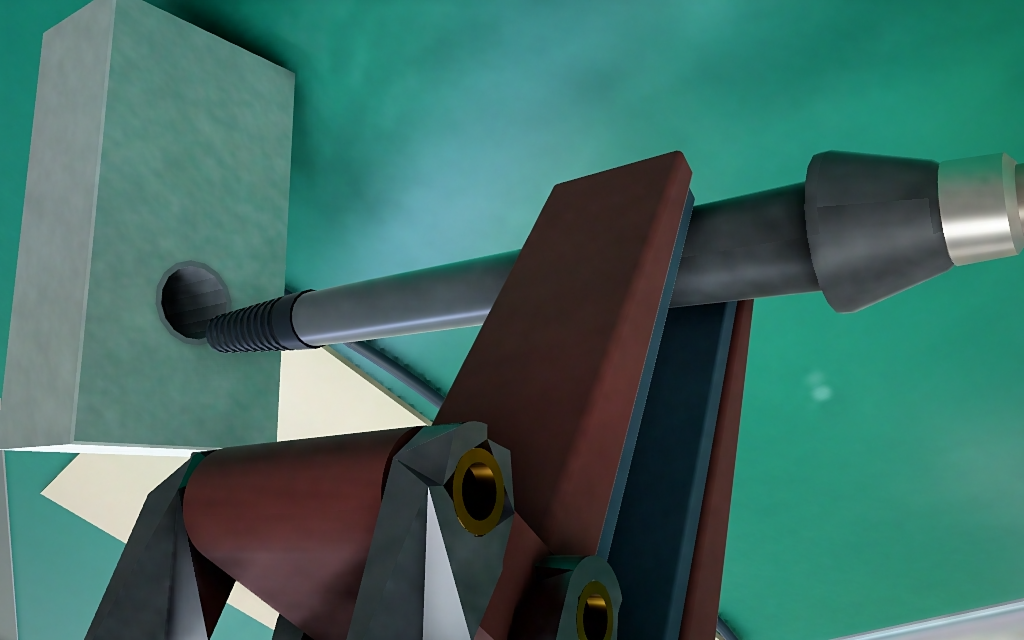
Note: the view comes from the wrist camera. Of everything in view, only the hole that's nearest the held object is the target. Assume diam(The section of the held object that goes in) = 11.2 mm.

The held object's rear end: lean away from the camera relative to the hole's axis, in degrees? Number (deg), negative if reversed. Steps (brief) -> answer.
Leading end at (220, 334)
50 mm back along its center line: (381, 307)
If it were straight, that would be at (381, 304)
The difference has a component of 1.3 px closer to the camera
At about 3.77 px/mm, that's 1.3 / 3.77 = 0.3 mm
Its rear end leans asin(0.3 / 50) = 0° that way
=> 0
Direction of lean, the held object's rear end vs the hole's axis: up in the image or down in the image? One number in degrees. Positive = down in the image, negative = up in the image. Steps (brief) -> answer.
Leading end at (220, 334)
50 mm back along its center line: (381, 307)
If it were straight, that would be at (381, 304)
The difference has a component of 3.0 px down in the image
At about 5.36 px/mm, that's 3.0 / 5.36 = 0.6 mm
Its rear end leans asin(0.6 / 50) = 1° that way, so its leading end points up in the image
=> 1
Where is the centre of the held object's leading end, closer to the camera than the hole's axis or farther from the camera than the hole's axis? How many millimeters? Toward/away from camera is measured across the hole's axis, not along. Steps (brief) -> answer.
Leading end at (220, 334), hole at (195, 302)
Gap along the axis ≈ 14.2 mm
Pushed straight in, it lands at (183, 341)
Its miss has a component of 20.5 px closer to the camera
Scale that way ≈ 3.8 px/mm
Offset = 20.5 / 3.8 = 5.4 mm
=> 5.4 mm closer
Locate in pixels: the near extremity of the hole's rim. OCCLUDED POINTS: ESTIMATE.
(162, 308)
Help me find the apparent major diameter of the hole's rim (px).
75
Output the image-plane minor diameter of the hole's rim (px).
64
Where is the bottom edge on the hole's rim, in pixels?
(203, 338)
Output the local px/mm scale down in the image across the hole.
4.3
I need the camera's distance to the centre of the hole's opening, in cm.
21.6 cm
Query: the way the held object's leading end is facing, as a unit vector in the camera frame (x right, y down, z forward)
[-0.80, 0.11, 0.59]
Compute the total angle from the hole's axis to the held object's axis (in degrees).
1
